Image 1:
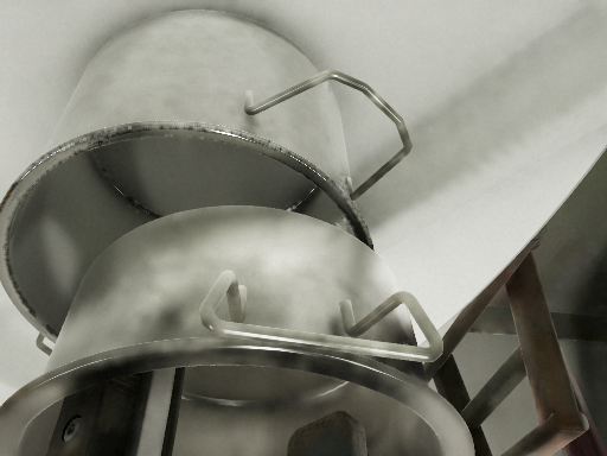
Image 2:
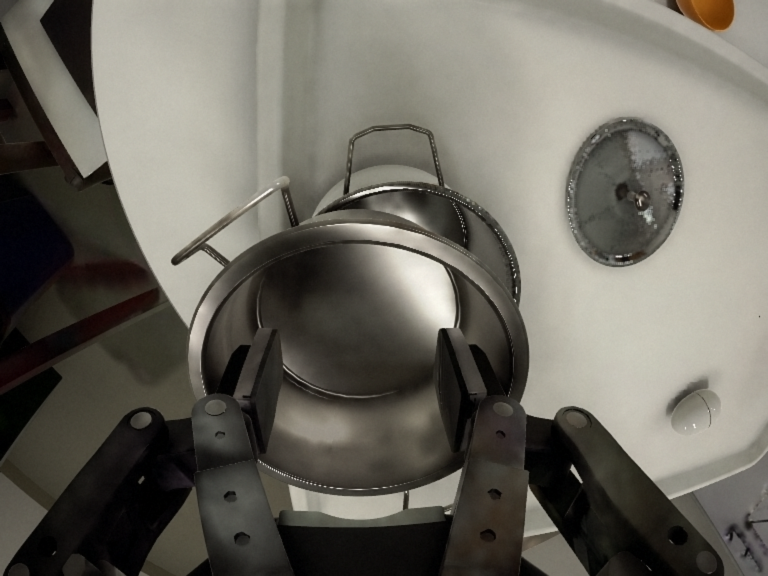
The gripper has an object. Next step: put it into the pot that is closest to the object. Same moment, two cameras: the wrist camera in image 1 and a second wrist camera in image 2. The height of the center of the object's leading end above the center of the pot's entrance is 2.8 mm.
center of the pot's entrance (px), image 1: [190, 284]
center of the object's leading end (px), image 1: [244, 318]
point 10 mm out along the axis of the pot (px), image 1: [186, 314]
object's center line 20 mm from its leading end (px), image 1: [241, 383]
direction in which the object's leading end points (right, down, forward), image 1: [-0.03, -0.68, 0.73]
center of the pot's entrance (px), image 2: [402, 307]
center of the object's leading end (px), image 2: [358, 317]
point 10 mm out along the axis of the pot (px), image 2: [405, 320]
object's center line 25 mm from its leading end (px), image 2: [357, 355]
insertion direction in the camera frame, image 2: [-0.06, -0.44, 0.90]
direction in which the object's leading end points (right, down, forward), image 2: [-0.05, -0.43, 0.90]
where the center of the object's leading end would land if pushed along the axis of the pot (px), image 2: [358, 314]
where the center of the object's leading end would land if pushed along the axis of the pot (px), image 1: [245, 310]
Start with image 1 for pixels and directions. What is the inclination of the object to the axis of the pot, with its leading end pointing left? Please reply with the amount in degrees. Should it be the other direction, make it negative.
0
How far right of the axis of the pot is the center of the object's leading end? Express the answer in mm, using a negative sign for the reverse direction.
+15
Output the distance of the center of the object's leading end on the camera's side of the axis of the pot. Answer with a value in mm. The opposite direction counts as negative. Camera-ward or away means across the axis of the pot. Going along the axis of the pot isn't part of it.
-8
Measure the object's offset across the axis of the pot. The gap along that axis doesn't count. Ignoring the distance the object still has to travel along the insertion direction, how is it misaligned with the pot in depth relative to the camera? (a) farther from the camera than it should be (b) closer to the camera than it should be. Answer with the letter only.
a
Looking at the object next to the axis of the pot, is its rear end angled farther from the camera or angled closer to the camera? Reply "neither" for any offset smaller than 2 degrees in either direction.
neither
